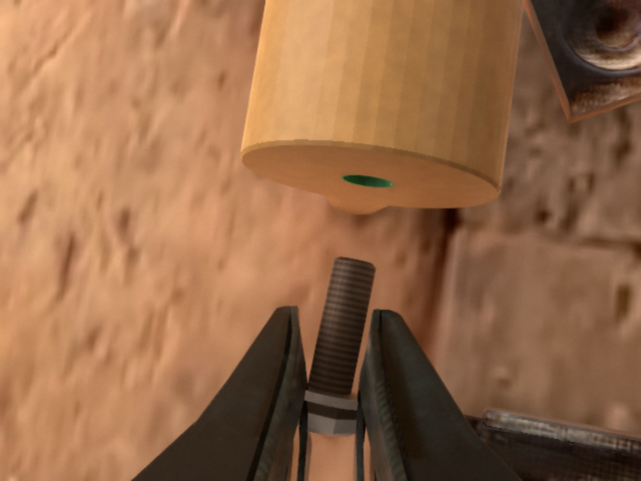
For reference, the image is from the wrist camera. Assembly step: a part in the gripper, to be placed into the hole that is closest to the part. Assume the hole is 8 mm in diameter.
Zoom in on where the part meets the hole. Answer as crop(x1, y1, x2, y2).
crop(170, 80, 560, 470)
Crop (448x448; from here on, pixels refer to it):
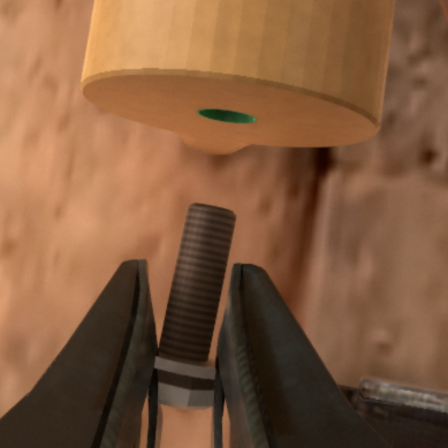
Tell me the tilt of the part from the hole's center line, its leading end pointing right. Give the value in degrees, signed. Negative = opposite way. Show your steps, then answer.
Leading end at (212, 207)
20 mm back along its center line: (183, 353)
If it were straight, that would be at (191, 354)
The difference has a component of 8.2 px left
At about 7.49 px/mm, that's 8.2 / 7.49 = 1.1 mm
Its tail end leans asin(1.1 / 20) = 3° that way, so its leading end points right
Final answer: 3
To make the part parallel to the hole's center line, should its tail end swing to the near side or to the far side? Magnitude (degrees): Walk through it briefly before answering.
If it were straight, the part would be seen about 85° from end-on
It's seen about 86° from end-on
Its tail end leans 86 - 85 = 1° to the far side, so its leading end points to the near side
Final answer: 1° to the near side
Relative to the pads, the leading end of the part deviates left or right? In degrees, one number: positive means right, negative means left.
10
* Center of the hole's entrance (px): (226, 116)
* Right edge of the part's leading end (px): (237, 212)
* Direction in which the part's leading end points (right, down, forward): [0.20, -0.97, 0.10]
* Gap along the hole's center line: 13.1 mm
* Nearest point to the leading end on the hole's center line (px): (213, 208)
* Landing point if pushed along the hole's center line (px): (226, 113)
